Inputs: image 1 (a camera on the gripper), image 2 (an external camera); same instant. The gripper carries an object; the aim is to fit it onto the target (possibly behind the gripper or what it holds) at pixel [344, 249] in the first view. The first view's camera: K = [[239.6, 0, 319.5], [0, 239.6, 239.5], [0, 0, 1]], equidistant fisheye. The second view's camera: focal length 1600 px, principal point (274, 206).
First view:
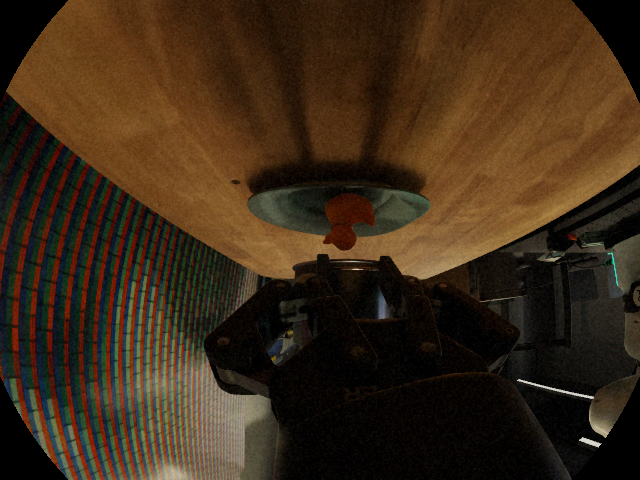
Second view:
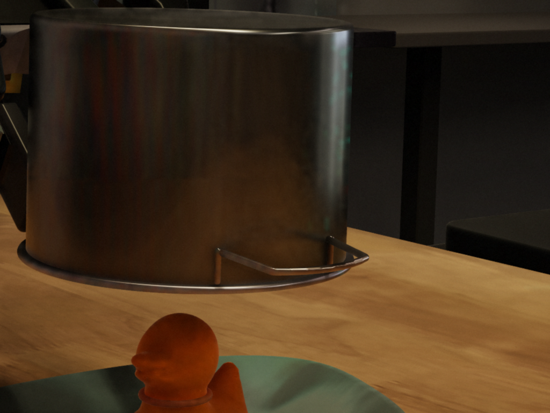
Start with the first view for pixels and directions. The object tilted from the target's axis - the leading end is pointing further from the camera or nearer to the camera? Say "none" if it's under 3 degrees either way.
none
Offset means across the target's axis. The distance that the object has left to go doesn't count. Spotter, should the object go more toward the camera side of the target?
Yes
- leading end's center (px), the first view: (344, 268)
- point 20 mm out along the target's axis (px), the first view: (344, 270)
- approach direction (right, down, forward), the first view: [0.03, -0.96, 0.29]
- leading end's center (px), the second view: (186, 256)
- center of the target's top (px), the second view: (180, 317)
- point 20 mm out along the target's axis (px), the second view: (181, 249)
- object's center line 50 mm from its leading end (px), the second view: (191, 82)
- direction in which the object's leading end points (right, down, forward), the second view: [-0.04, 0.98, 0.17]
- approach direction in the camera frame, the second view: [-0.03, 0.99, 0.17]
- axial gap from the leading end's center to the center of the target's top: 18 mm
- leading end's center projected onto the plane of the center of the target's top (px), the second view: (185, 319)
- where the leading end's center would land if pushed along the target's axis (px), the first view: (344, 249)
